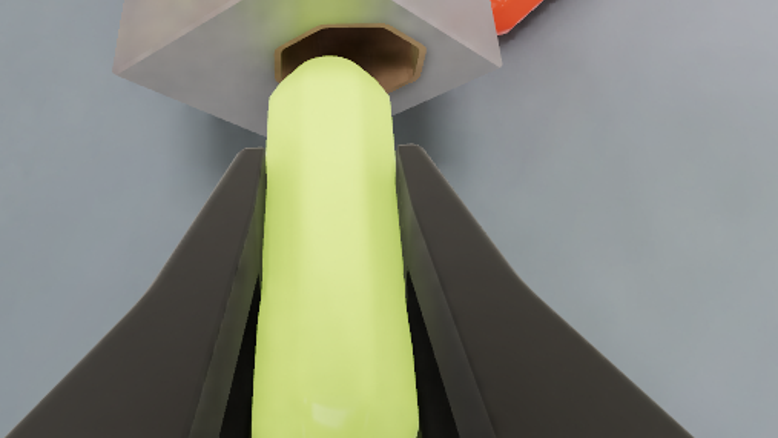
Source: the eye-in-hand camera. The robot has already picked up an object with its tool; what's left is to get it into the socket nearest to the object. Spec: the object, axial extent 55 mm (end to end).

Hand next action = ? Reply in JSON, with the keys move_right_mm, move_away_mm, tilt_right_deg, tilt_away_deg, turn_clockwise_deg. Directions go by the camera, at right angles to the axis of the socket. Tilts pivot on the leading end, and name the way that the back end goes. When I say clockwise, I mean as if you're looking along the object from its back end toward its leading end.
{"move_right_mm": 3.3, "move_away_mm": -1.6, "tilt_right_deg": 1, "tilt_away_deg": 10, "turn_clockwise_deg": 0}
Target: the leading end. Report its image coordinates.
[328, 78]
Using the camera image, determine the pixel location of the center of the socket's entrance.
[349, 64]
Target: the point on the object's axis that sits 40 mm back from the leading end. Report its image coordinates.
[333, 354]
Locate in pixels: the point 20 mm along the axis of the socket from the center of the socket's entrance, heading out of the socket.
[356, 193]
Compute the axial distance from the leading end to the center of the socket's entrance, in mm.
1 mm
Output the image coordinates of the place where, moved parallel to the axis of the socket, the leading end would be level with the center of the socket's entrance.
[328, 70]
